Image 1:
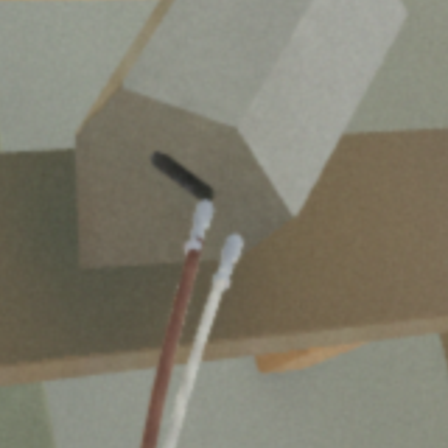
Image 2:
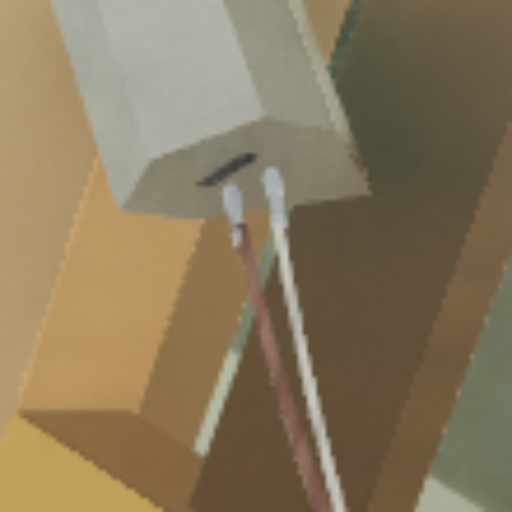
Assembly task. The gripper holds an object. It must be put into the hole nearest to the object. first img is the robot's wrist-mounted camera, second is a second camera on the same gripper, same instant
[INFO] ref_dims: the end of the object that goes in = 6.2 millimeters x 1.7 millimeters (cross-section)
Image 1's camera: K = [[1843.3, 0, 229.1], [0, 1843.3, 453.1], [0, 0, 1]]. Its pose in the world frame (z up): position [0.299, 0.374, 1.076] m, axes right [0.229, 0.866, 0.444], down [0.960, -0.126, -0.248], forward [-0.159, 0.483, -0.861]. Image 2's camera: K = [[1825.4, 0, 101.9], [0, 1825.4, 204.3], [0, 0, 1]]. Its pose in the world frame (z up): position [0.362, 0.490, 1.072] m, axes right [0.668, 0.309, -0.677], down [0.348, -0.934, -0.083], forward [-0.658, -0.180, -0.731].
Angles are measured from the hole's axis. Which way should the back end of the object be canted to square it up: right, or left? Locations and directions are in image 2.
It should be canted right.

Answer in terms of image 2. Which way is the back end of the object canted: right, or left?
It's canted left.

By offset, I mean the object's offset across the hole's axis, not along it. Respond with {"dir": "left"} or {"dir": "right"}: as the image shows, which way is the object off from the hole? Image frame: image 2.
{"dir": "right"}

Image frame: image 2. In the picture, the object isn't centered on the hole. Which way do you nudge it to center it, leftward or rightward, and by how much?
Leftward, 2.0 mm

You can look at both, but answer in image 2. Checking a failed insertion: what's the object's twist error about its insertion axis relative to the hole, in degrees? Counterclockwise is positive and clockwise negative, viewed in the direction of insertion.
-17°

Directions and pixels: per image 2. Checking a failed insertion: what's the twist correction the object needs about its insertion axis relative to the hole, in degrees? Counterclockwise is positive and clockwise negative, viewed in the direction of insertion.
17°

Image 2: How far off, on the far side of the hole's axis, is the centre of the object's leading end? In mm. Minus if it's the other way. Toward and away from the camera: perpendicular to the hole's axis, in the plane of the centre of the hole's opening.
-5.7

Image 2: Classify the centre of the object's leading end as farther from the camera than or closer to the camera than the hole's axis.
closer

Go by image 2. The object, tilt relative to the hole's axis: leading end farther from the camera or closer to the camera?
farther

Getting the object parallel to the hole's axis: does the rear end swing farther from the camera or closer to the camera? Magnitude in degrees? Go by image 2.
19° farther
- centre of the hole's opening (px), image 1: [182, 176]
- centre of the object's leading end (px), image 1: [221, 220]
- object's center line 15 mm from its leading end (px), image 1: [193, 324]
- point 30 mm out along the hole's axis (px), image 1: [43, 411]
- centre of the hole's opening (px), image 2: [226, 171]
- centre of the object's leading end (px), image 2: [249, 178]
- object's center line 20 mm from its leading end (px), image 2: [287, 335]
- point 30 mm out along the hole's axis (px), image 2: [317, 434]
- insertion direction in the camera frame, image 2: [-0.28, -0.89, 0.36]
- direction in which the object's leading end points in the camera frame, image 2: [-0.13, -0.76, 0.63]
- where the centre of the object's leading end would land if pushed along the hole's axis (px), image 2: [238, 146]
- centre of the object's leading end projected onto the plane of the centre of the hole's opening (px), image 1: [237, 192]

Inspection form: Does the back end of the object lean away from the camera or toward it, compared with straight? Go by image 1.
The back end leans 17° toward the camera.
